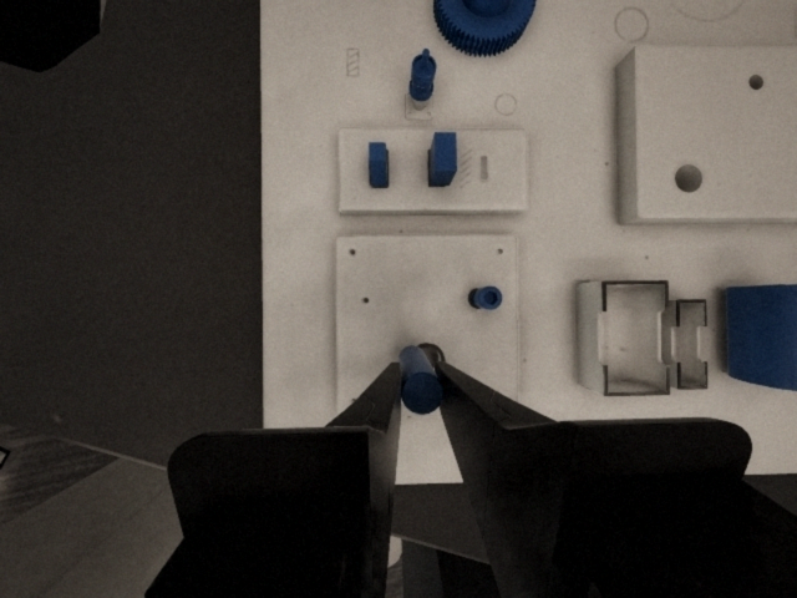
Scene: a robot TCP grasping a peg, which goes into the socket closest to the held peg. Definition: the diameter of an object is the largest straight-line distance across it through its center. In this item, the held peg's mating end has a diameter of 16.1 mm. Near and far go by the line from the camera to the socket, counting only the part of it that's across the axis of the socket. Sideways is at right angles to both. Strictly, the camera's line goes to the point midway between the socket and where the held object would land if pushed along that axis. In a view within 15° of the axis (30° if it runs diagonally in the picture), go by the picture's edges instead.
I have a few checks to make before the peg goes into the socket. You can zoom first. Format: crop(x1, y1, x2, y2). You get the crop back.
crop(340, 330, 470, 460)
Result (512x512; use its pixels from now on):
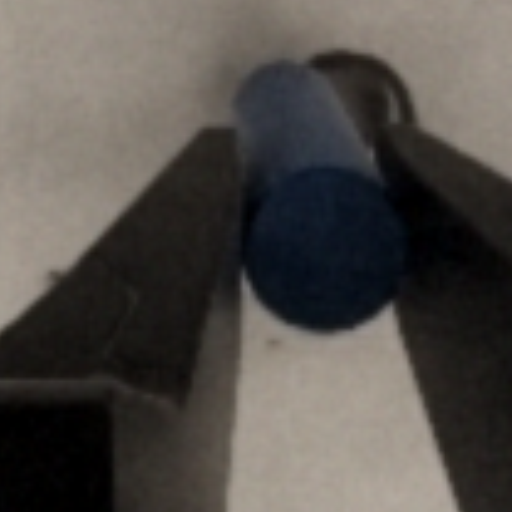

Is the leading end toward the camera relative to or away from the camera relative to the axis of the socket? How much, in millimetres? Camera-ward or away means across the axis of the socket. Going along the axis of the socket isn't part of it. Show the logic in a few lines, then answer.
Leading end at (285, 114), socket at (345, 123)
Gap along the axis ≈ 5.6 mm
Pushed straight in, it lands at (282, 105)
Its miss has a component of 42.7 px toward the camera
Scale that way ≈ 6.5 px/mm
Offset = 42.7 / 6.5 = 6.6 mm
Final answer: 6.6 mm toward

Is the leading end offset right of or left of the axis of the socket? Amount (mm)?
7.8 mm left

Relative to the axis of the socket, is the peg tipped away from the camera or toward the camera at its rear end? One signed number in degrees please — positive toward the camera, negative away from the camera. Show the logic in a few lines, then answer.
If it were straight, the peg would be seen about 15° from end-on
It's seen about 15° from end-on
Its rear end leans 15 - 15 = 0°
Final answer: 0
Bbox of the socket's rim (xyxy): [290, 67, 401, 178]
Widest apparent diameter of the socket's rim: 112 px
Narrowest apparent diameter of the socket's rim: 110 px
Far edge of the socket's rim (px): (368, 174)
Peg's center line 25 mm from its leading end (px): (301, 166)
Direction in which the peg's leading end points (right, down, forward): [-0.02, 0.00, 1.00]
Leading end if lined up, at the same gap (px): (351, 132)
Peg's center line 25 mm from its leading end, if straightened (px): (301, 165)
